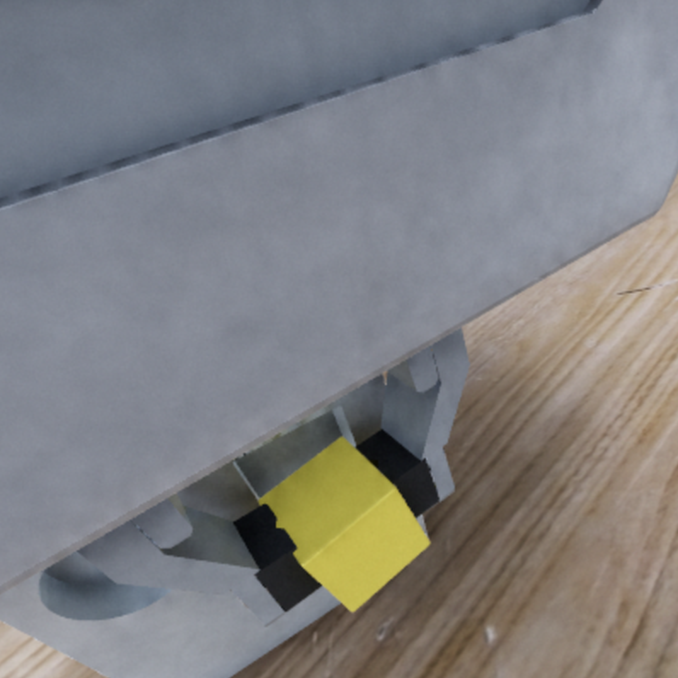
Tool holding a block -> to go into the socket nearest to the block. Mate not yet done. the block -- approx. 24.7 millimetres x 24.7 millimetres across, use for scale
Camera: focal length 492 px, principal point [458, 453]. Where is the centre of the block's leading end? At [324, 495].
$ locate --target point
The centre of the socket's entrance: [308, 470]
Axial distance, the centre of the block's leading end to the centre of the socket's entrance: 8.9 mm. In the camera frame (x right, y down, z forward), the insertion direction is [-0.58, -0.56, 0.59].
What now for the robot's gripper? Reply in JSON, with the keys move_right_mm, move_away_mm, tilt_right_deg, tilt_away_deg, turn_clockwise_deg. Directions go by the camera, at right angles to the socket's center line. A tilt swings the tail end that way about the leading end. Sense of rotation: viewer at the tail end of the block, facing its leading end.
{"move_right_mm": 0.3, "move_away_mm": -1.8, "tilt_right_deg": -4, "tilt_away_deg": 4, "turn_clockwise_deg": 9}
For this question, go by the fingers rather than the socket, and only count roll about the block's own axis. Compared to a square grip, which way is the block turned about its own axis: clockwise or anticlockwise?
anticlockwise
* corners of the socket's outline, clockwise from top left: [231, 461], [341, 405], [368, 477], [278, 530]
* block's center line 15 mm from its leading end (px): [352, 529]
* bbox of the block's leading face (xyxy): [255, 434, 380, 551]
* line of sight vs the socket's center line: 44 degrees
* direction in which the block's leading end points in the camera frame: [-0.62, -0.47, 0.63]
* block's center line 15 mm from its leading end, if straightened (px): [351, 534]
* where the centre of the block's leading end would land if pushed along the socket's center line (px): [310, 475]
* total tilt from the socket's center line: 6 degrees
